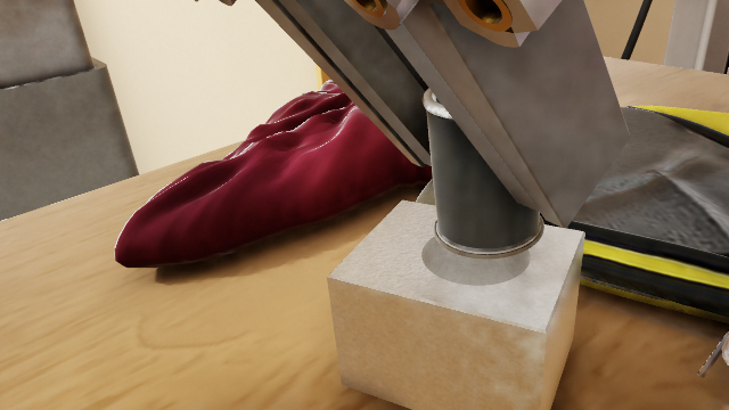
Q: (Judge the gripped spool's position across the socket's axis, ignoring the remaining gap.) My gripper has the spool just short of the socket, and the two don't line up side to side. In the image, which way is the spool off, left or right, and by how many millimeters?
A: Right, 3 mm
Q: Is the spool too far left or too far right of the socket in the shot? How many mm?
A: Right, 3 mm
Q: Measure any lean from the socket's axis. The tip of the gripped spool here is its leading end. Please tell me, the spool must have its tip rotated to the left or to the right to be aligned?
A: To the left.
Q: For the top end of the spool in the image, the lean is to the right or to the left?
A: left
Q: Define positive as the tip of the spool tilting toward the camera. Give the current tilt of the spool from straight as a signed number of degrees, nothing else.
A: -2.8
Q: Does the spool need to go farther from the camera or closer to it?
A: Farther from the camera, by 3 mm.
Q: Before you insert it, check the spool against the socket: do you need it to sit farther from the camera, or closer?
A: Farther
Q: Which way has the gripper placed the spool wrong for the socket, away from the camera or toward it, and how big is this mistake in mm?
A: Toward the camera, 3 mm.
